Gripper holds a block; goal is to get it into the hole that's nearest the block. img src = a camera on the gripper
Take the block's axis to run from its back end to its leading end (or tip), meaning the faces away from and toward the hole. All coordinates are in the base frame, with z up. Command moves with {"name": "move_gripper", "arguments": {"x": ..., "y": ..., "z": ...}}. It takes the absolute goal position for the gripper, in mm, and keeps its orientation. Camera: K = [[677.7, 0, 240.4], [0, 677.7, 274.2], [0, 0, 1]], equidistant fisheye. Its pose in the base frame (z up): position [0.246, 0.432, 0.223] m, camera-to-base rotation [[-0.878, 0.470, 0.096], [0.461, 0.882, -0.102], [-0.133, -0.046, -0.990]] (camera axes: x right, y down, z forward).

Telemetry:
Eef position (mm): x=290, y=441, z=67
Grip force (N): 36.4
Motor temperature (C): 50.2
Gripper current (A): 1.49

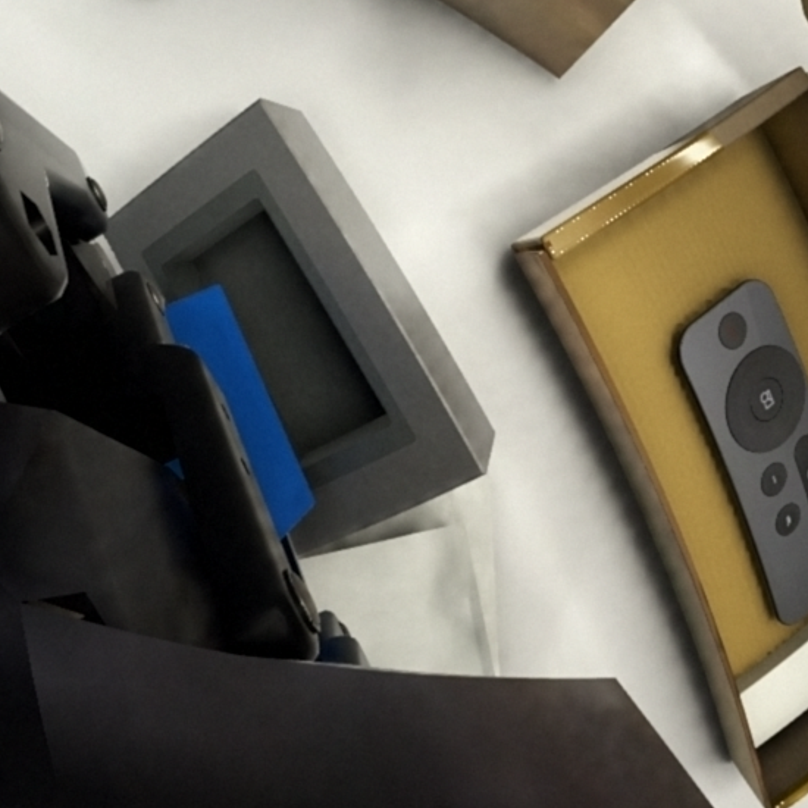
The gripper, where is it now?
x=290, y=441, z=67
